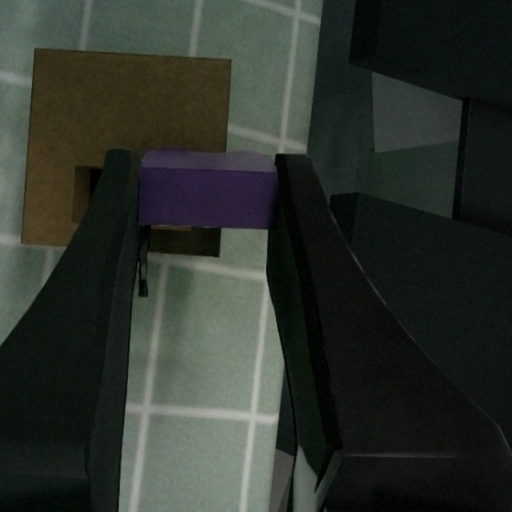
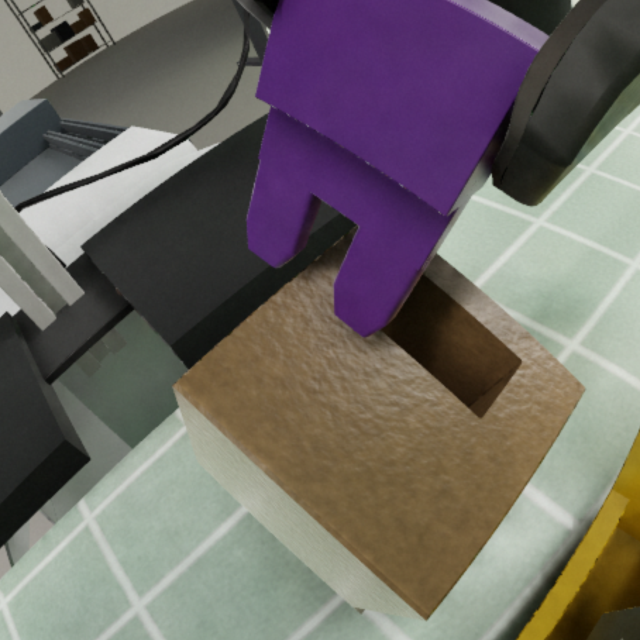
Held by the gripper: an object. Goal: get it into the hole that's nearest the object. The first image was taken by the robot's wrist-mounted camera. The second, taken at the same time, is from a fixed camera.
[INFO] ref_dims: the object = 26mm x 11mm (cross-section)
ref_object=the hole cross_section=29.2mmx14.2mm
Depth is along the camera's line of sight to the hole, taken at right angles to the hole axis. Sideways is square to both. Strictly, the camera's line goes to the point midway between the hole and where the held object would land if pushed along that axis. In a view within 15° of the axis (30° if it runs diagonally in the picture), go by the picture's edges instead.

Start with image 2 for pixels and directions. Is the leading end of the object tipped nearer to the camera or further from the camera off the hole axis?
Nearer
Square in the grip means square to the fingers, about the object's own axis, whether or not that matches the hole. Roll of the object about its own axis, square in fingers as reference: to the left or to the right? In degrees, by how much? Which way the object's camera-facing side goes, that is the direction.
1.4 deg left
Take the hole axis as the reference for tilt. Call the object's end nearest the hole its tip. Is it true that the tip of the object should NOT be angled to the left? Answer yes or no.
yes
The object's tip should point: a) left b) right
b
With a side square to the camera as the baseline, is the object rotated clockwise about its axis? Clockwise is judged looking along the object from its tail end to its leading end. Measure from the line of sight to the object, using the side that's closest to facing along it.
Yes
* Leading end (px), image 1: (208, 156)
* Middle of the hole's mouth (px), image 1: (132, 198)
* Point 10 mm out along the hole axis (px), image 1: (129, 198)
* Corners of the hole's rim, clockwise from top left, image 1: (75, 165), (194, 172), (190, 231), (71, 223)
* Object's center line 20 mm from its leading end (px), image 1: (208, 172)
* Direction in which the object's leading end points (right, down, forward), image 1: [0.05, -0.17, 0.98]
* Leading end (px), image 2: (310, 287)
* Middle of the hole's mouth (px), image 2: (435, 327)
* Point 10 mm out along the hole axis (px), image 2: (458, 295)
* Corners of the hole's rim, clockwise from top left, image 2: (338, 295), (390, 248), (523, 361), (480, 419)
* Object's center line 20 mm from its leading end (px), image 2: (351, 183)
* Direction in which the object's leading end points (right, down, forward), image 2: [-0.20, 0.42, 0.88]
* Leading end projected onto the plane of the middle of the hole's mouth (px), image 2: (307, 297)
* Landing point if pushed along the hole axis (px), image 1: (208, 157)
